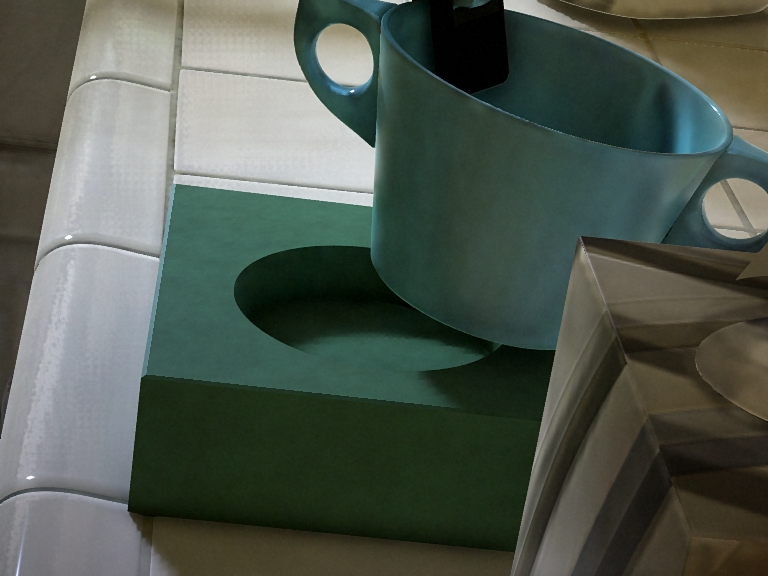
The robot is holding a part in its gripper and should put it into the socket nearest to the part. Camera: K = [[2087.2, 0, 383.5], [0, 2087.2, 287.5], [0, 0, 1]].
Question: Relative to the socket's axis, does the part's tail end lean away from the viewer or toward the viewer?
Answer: away

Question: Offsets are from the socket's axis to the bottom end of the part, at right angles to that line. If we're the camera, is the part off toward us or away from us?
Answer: toward us

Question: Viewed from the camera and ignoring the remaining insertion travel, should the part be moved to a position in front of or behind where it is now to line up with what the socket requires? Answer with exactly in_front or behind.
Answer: behind

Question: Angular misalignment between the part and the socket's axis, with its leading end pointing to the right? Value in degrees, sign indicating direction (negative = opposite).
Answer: -9

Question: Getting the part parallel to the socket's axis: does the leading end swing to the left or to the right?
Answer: right

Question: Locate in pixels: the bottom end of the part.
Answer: [483, 291]

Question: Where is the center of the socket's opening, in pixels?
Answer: [371, 304]

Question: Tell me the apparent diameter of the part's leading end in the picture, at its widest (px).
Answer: 240

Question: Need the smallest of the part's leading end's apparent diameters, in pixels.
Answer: 90

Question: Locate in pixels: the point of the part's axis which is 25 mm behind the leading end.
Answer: [512, 210]

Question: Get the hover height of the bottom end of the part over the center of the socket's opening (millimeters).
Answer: 10

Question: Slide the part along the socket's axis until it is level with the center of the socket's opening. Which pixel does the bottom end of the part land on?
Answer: [477, 325]

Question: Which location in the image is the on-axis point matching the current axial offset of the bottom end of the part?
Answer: [377, 270]

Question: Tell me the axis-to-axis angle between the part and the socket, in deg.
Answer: 9
